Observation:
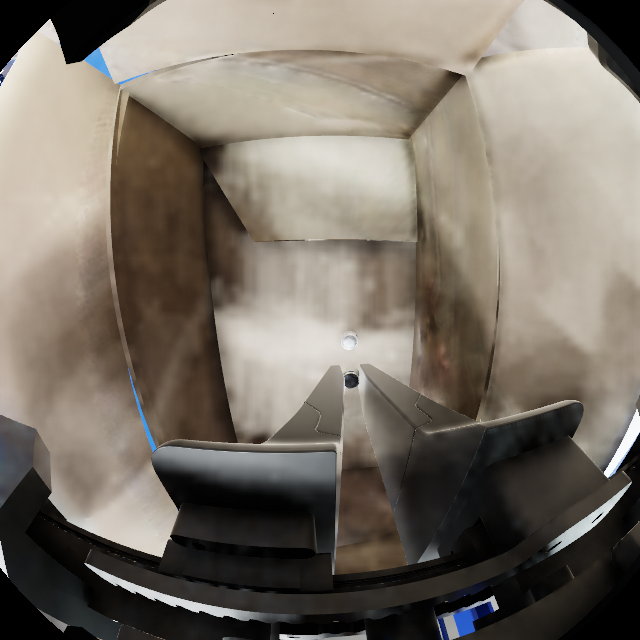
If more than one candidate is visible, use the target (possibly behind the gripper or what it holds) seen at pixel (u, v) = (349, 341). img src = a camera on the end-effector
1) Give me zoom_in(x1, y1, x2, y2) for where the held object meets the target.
zoom_in(290, 300, 390, 400)
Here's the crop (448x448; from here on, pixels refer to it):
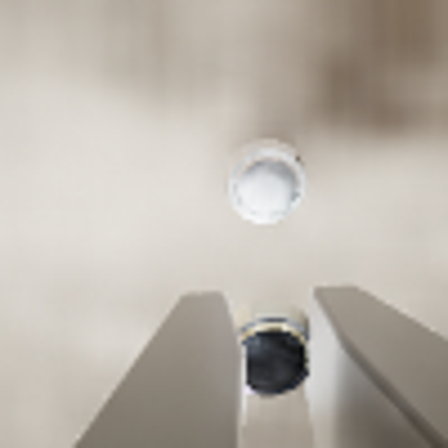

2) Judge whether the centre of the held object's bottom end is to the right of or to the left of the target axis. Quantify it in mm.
4.2 mm left

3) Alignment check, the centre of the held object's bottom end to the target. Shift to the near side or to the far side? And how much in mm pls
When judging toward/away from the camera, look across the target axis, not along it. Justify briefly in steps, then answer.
Leading end at (265, 339), target at (268, 188)
Gap along the axis ≈ 24.6 mm
Pushed straight on, it lands at (241, 238)
Its miss has a component of 41.1 px to the far side
Scale that way ≈ 8.74 px/mm
Offset = 41.1 / 8.74 = 4.7 mm
Final answer: 4.7 mm to the near side
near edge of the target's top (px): (257, 150)
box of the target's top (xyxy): [227, 149, 308, 225]
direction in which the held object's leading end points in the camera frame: [-0.03, -0.33, 0.94]
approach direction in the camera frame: [-0.01, -0.26, 0.97]
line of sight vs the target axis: 20°
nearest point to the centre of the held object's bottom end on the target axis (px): (298, 281)
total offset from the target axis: 6.3 mm
